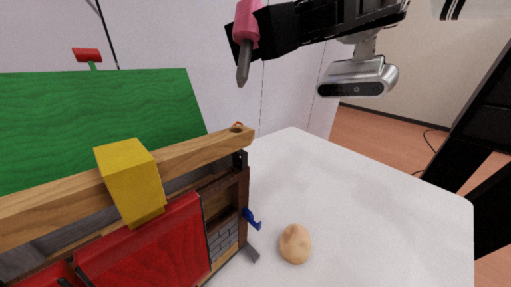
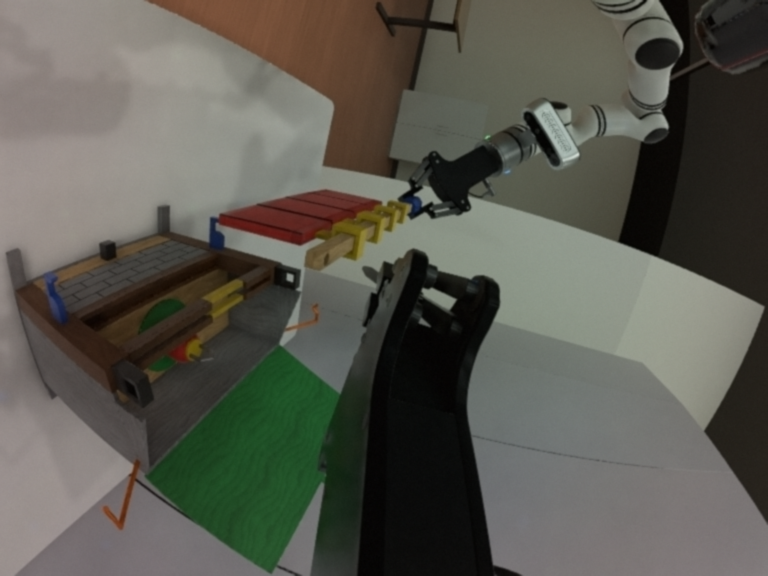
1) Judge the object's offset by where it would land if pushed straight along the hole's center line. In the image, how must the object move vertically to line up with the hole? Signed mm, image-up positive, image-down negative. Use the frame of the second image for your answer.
-1 mm
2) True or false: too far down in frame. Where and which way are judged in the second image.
False
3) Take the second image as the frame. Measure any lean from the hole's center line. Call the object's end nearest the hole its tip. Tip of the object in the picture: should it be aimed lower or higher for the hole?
lower
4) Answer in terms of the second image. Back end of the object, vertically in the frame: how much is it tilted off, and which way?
18.6°, down
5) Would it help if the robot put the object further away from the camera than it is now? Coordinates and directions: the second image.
Yes
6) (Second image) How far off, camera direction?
2 mm too close to the camera.
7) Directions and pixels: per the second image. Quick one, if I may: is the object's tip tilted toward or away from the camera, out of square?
Away
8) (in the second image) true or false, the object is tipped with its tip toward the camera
false
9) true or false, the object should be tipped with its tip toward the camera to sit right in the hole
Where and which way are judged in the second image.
true
